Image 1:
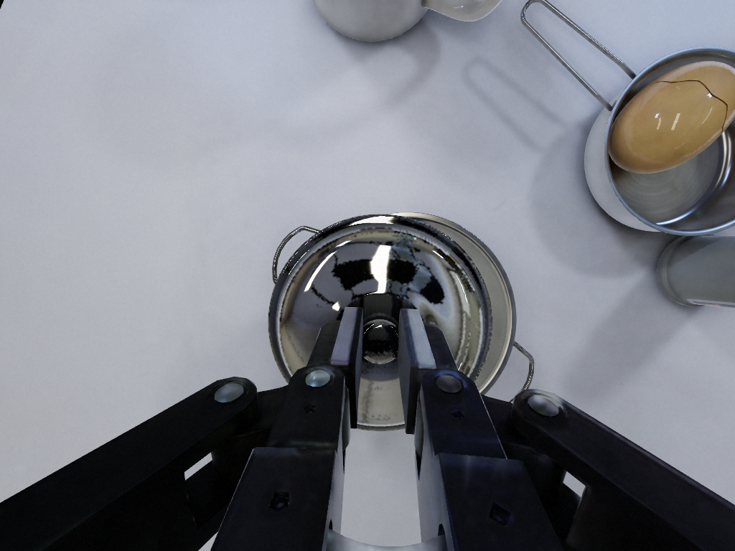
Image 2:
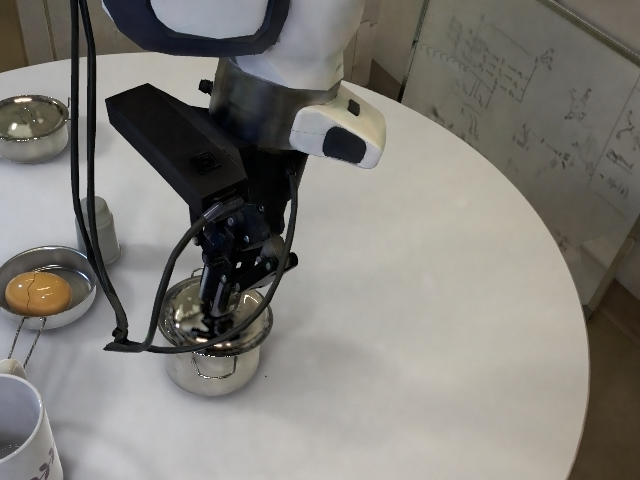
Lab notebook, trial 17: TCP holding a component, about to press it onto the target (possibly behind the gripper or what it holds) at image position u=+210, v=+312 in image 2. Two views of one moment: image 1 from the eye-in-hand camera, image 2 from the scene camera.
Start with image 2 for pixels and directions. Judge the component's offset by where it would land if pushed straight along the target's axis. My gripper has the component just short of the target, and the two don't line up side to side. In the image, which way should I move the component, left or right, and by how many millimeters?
Left, 7.5 mm
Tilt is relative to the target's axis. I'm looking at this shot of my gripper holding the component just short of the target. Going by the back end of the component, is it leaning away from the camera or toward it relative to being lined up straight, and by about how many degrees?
Away from the camera, 2°
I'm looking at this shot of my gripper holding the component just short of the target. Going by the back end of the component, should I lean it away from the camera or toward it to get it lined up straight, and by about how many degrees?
Toward the camera, 2°
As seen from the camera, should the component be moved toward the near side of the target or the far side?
far
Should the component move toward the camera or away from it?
away
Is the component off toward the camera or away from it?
toward
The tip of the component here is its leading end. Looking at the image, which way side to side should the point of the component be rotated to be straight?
Right
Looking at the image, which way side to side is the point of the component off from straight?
Left
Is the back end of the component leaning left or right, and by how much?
Right, 3°
